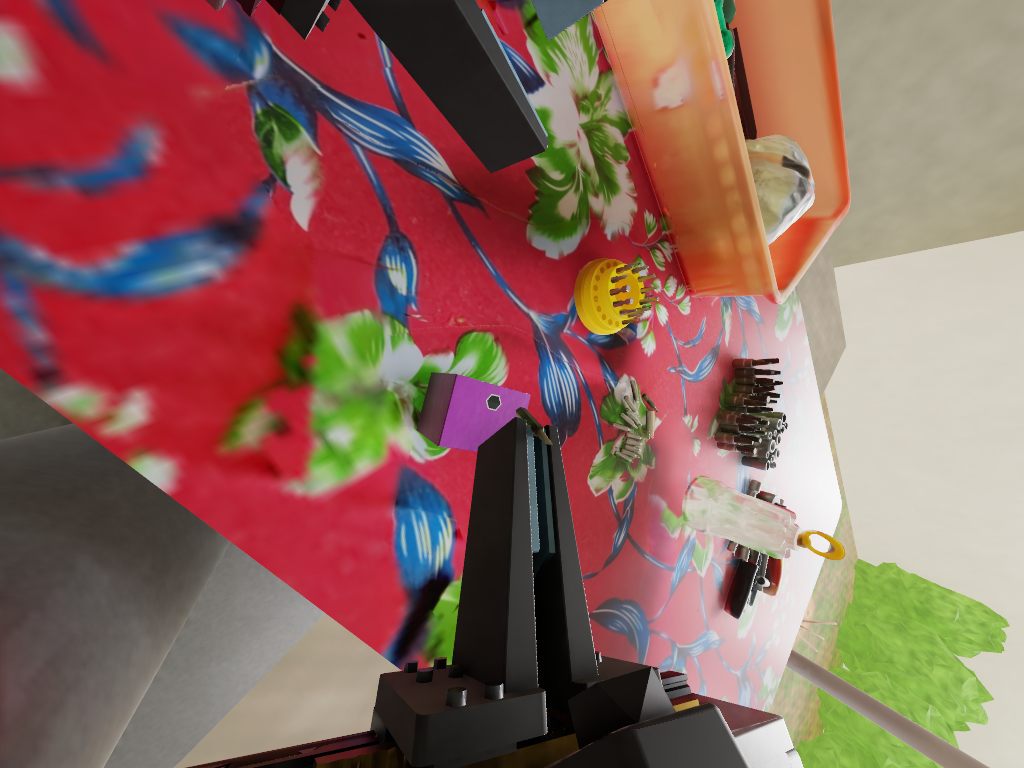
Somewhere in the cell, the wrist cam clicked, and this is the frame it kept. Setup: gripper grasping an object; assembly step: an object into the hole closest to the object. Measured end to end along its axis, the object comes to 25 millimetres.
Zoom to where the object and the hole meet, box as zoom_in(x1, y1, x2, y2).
zoom_in(420, 330, 560, 470)
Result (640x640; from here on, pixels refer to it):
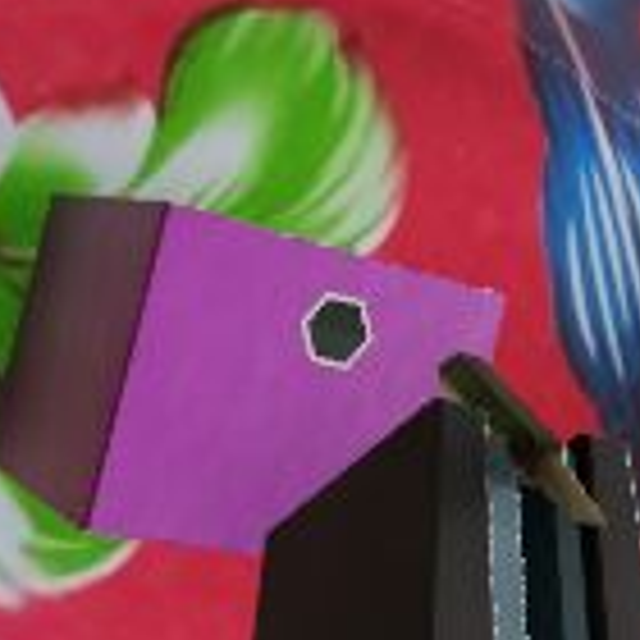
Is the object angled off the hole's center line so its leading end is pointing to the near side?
no
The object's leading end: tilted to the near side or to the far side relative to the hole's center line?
far side
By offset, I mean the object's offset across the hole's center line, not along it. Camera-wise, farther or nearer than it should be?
Nearer
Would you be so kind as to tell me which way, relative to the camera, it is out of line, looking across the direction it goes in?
Toward the camera
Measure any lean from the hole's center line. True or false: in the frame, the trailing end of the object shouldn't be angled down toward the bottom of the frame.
True
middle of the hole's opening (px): [337, 330]
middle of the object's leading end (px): [460, 372]
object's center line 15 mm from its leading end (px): [532, 453]
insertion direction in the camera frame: [-0.51, -0.05, 0.86]
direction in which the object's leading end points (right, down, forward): [-0.33, -0.32, 0.89]
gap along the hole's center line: 31 mm
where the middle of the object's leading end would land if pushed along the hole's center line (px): [297, 332]
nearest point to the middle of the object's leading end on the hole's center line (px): [506, 368]
